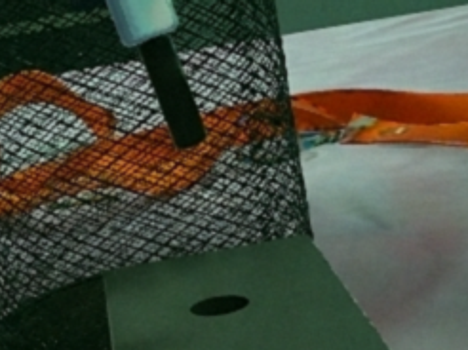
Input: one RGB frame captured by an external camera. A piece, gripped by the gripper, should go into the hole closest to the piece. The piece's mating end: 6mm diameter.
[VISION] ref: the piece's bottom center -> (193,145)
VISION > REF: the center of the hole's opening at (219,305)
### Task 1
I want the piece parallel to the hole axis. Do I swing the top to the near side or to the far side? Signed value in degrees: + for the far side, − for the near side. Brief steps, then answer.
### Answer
If it were straight, the piece would be seen about 79° from end-on
It's seen about 86° from end-on
Its top leans 86 - 79 = 7° to the far side, so its bottom points to the near side
So: -7
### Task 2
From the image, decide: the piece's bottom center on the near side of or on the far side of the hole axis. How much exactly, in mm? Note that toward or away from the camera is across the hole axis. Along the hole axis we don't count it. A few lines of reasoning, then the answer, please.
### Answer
Bottom at (193,145), hole at (219,305)
Gap along the axis ≈ 29.8 mm
Pushed straight in, it lands at (219,309)
Its miss has a component of 4.3 px to the near side
Scale that way ≈ 1.75 px/mm
Offset = 4.3 / 1.75 = 2.5 mm
So: near side, 2.5 mm
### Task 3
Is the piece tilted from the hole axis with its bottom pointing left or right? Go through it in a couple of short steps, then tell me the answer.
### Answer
Bottom at (193,145)
20 mm back along its center line: (150,33)
If it were straight, that would be at (175,27)
The difference has a component of 25.0 px left
At about 6.01 px/mm, that's 25.0 / 6.01 = 4.2 mm
Its top leans asin(4.2 / 20) = 12° that way, so its bottom points right
So: right
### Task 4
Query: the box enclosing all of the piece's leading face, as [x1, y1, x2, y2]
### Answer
[177, 139, 209, 152]
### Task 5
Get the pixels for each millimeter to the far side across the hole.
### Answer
1.7
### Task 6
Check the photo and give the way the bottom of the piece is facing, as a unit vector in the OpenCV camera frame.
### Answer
[0.36, 0.91, 0.21]
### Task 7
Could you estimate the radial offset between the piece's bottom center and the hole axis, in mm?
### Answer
2.5 mm
